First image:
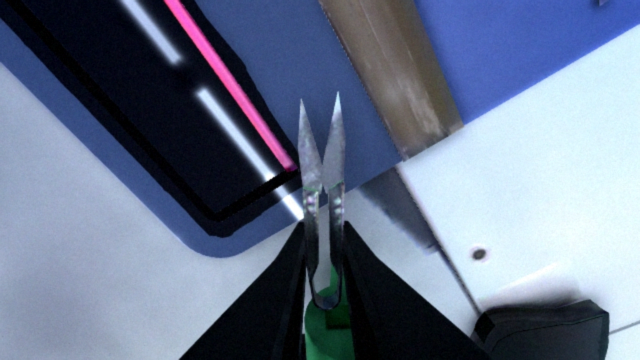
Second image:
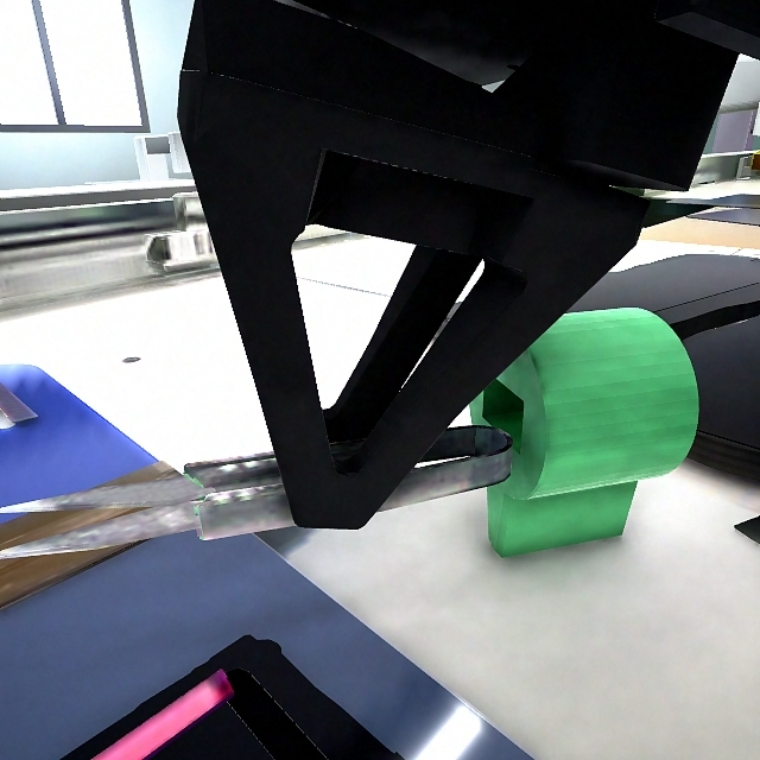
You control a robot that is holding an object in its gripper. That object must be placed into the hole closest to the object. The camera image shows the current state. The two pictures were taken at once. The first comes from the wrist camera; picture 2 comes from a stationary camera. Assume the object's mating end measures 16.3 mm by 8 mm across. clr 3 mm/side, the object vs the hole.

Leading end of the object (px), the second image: (509, 449)
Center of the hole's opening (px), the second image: (501, 409)
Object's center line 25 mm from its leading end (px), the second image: (408, 464)
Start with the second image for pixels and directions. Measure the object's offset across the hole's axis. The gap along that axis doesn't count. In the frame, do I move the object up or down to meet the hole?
up
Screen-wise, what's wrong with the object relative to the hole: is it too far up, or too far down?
It's too far down on the screen.
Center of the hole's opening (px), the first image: (345, 316)
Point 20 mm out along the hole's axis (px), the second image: (425, 419)
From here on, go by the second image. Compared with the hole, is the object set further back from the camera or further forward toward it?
Further forward
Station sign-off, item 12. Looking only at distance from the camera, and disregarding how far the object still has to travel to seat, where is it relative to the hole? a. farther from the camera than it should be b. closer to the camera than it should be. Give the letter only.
b
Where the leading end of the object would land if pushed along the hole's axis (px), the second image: (518, 447)
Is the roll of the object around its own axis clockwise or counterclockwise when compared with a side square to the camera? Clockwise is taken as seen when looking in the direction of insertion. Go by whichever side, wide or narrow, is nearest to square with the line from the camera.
Clockwise
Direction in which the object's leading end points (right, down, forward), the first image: [0.03, 0.94, 0.33]
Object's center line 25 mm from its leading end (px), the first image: (325, 268)
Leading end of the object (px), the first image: (326, 304)
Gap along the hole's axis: 2.4 mm
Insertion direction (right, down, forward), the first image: [0.02, 0.94, 0.33]
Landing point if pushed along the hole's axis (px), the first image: (326, 307)
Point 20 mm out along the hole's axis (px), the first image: (346, 287)
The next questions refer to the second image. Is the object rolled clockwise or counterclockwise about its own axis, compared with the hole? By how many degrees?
0°
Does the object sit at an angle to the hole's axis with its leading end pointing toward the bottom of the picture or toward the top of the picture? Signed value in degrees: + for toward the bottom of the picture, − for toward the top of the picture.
0
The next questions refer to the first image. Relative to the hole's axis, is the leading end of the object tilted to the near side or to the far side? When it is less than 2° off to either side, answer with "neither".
neither
